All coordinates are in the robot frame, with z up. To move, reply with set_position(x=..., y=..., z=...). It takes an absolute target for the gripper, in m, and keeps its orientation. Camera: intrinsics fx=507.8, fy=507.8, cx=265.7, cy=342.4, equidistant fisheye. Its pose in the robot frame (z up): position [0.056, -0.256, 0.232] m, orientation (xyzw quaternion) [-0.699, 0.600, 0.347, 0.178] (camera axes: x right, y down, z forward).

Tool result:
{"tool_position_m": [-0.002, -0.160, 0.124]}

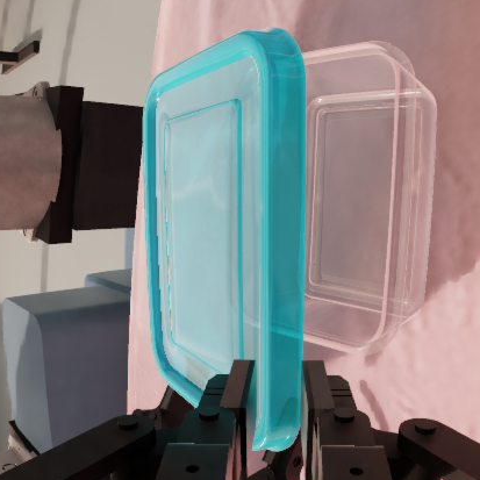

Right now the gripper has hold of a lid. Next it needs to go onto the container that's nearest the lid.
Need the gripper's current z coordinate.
0.124
